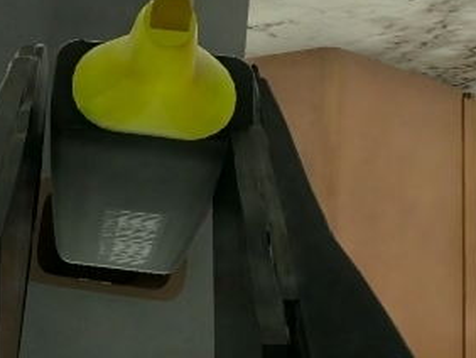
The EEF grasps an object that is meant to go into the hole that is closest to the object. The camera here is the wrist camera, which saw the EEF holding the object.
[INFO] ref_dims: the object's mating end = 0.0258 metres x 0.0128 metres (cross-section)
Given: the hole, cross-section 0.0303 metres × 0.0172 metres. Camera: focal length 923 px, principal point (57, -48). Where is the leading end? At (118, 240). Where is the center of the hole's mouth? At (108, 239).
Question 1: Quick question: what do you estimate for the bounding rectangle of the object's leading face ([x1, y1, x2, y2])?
[57, 206, 178, 275]

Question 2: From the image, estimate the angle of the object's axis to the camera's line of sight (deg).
15.9°

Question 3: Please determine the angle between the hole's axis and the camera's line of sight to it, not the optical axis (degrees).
21.3°

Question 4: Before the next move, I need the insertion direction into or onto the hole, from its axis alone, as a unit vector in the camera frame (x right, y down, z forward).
[-0.31, 0.26, 0.91]

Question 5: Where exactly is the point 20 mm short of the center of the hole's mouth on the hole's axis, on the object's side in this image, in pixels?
(146, 242)

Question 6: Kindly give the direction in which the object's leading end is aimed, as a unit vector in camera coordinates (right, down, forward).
[-0.01, 0.54, 0.84]

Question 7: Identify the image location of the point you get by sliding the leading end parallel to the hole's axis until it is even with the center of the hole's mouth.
(107, 239)

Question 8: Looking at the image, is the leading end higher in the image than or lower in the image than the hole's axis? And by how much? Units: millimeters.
Higher, 0.1 mm

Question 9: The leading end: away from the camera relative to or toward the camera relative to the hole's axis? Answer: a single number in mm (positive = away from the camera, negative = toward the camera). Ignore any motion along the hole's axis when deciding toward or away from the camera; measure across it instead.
0.0

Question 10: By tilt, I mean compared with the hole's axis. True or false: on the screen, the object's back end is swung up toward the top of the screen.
True

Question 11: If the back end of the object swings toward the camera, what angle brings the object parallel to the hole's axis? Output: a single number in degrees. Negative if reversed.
-18.9

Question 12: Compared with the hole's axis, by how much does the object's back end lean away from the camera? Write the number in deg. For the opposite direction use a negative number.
-18.9

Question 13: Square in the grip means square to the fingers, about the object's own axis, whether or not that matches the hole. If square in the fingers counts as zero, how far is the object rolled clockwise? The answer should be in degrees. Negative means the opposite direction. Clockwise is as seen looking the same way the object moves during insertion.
0.2
